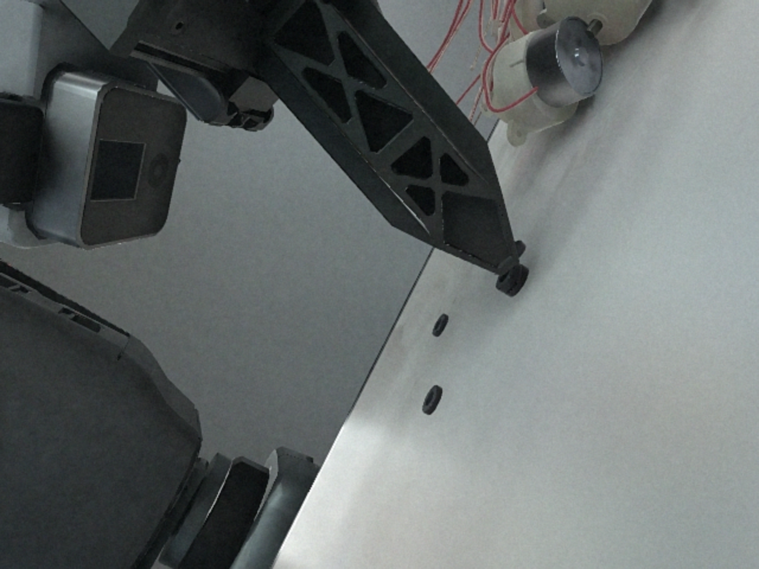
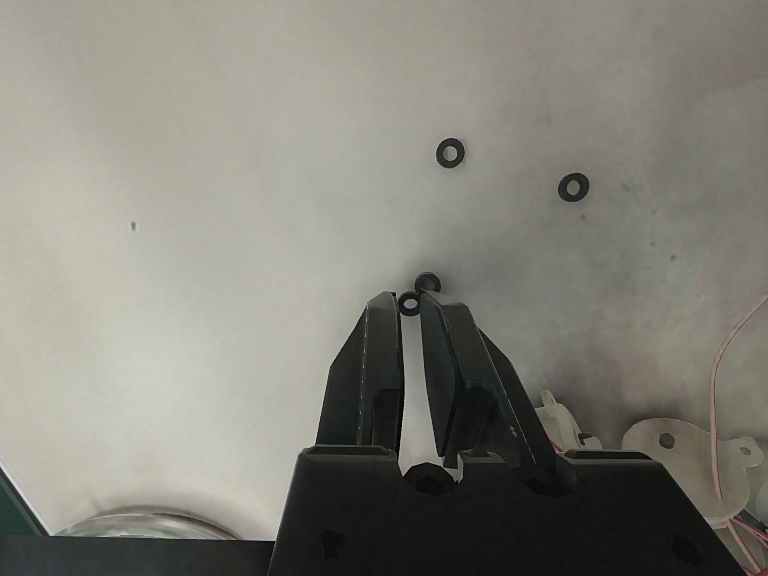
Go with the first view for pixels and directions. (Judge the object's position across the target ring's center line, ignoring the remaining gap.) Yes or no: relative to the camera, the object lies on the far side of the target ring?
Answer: No

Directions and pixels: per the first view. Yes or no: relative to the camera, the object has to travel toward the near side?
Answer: No

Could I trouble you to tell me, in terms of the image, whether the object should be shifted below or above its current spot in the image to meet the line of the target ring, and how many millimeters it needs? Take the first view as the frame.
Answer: Below, 4.8 mm

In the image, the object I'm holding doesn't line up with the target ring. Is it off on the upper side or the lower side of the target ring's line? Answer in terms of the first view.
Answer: upper

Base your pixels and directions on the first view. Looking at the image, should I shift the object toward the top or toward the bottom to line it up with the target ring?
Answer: Shift it toward the bottom of the image.

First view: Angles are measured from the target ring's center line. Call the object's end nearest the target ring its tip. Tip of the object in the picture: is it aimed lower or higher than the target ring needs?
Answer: lower

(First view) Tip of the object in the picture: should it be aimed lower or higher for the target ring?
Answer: higher

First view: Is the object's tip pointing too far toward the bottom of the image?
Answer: Yes
